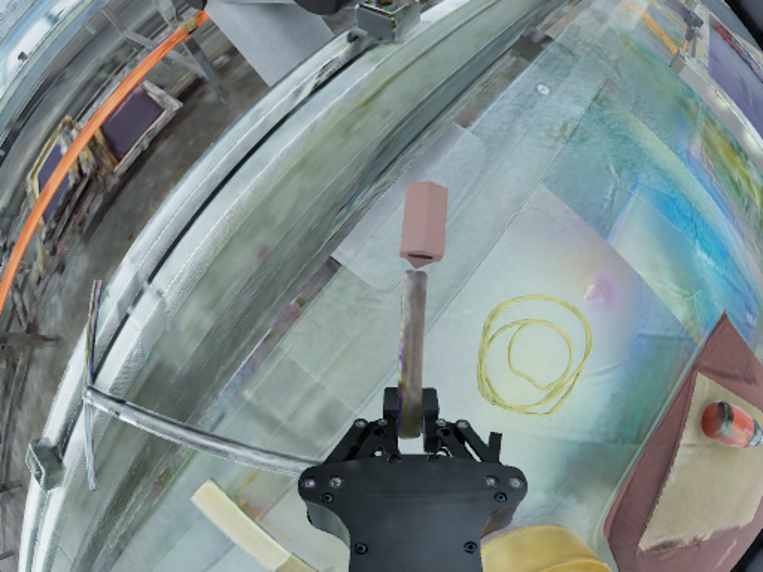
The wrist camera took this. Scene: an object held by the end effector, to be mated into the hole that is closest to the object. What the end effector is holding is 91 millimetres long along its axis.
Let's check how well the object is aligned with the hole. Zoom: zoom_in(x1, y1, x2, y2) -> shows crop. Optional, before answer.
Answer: zoom_in(360, 190, 510, 340)
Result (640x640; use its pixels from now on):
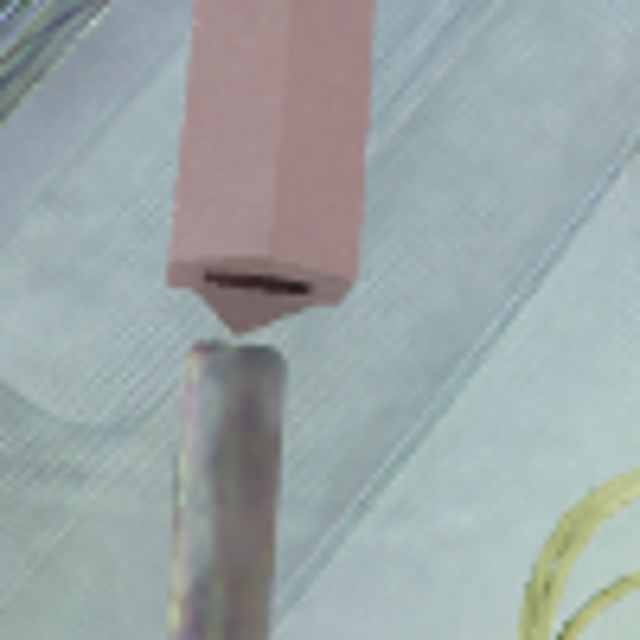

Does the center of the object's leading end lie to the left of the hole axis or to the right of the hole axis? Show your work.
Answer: Leading end at (234, 345), hole at (258, 283)
Gap along the axis ≈ 7.7 mm
Pushed straight in, it lands at (240, 285)
Its miss has a component of 17.8 px left
Scale that way ≈ 7.99 px/mm
Offset = 17.8 / 7.99 = 2.2 mm
Final answer: left

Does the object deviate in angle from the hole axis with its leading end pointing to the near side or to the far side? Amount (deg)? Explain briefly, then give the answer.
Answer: If it were straight, the object would be seen about 78° from end-on
It's seen about 80° from end-on
Its tail end leans 80 - 78 = 2° to the far side, so its leading end points to the near side
Final answer: near side, 2 degrees
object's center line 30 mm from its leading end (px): (227, 586)
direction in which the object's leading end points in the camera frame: [0.04, -0.99, 0.13]
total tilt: 4 degrees
